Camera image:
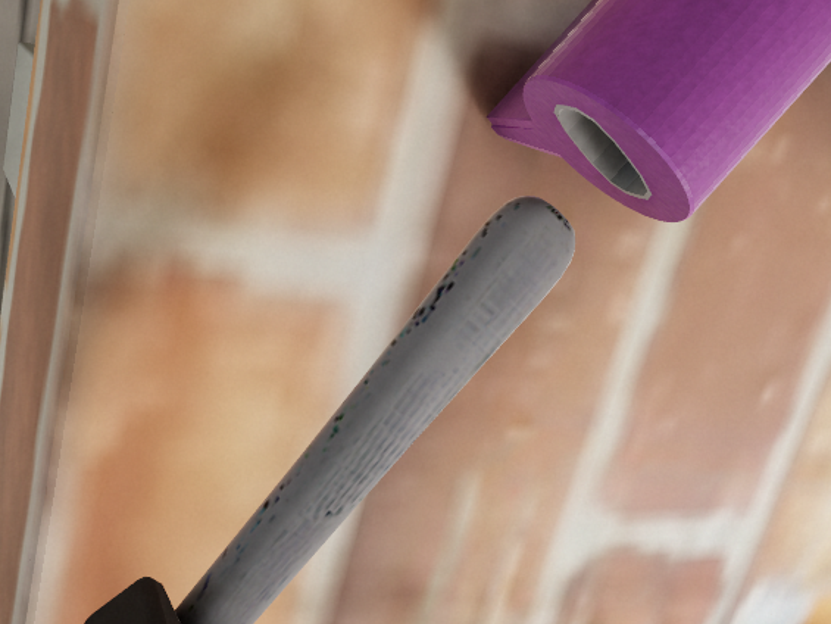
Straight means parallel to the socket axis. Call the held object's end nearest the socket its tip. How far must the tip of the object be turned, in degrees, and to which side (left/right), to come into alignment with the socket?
2 degrees, right

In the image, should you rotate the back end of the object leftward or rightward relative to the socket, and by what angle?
Leftward, 2°

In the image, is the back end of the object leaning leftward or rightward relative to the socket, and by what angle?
Rightward, 2°

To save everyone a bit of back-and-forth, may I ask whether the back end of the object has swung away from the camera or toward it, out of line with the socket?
Away

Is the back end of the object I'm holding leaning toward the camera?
No.

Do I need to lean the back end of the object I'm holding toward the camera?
Yes.

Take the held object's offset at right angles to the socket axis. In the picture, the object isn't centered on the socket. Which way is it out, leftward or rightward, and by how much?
Rightward, 0.8 mm
